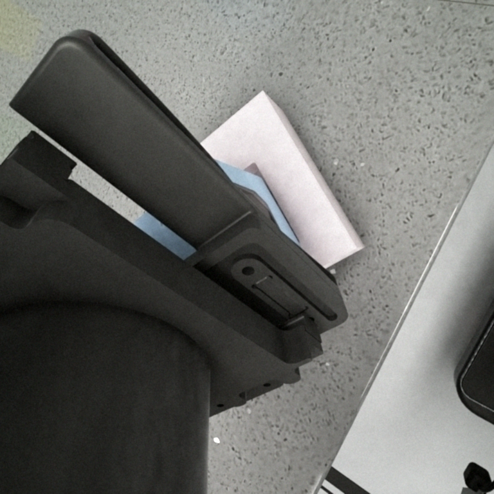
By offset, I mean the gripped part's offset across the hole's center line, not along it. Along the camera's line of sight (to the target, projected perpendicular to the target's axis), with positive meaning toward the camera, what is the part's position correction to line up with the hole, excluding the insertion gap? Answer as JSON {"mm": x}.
{"mm": -7.1}

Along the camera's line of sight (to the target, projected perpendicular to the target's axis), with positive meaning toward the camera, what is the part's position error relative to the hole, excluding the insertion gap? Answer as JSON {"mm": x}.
{"mm": 7.1}

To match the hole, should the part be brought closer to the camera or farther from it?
Farther

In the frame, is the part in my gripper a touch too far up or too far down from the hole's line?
down
